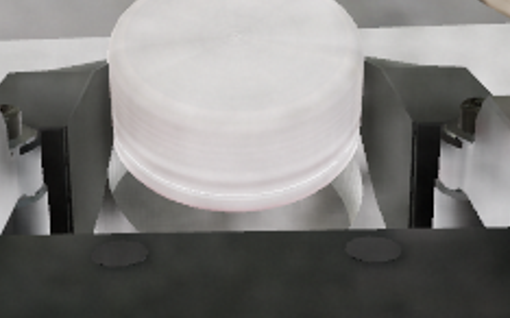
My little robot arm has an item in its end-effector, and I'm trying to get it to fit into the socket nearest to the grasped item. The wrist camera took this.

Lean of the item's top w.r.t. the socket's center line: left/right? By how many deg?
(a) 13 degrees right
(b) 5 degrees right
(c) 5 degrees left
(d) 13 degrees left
c
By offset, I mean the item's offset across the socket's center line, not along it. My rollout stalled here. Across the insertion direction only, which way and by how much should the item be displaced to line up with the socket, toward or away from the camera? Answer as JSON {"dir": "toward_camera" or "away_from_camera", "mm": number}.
{"dir": "toward_camera", "mm": 5.8}
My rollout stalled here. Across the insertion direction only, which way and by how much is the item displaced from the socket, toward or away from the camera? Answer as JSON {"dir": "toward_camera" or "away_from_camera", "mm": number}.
{"dir": "away_from_camera", "mm": 5.8}
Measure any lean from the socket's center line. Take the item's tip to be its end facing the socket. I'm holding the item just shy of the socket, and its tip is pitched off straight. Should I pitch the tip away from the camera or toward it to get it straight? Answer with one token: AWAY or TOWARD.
TOWARD
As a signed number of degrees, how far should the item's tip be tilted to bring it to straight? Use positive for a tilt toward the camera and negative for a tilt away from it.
+4°
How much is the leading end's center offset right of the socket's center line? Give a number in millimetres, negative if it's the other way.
-1.2
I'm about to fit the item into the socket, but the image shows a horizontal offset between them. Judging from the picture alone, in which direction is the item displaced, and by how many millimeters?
Left, 1.2 mm.
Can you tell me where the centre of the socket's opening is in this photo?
[236, 171]
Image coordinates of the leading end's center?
[235, 120]
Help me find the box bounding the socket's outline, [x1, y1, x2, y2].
[109, 92, 361, 268]
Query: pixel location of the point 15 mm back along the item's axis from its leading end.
[235, 53]
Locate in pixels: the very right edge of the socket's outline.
[362, 187]
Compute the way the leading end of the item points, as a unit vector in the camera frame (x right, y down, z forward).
[0.00, 0.78, 0.62]
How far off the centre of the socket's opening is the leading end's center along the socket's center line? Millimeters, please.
6.5 mm
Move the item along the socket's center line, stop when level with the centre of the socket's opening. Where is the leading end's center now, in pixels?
[232, 148]
